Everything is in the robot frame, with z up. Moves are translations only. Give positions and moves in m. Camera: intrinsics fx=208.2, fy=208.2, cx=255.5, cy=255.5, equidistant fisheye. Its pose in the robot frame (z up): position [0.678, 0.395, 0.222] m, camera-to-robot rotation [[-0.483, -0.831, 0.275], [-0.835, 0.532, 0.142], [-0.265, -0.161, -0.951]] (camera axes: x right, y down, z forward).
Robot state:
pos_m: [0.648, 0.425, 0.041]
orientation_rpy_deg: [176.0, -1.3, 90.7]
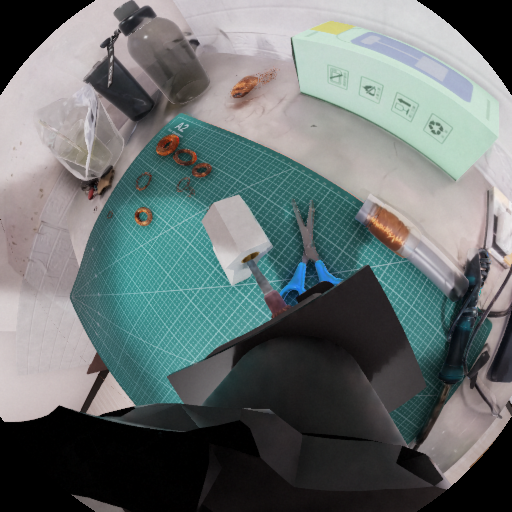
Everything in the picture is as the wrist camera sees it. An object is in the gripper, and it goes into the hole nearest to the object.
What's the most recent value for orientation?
[176.0, -1.3, 90.7]
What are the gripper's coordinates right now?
[0.648, 0.425, 0.041]
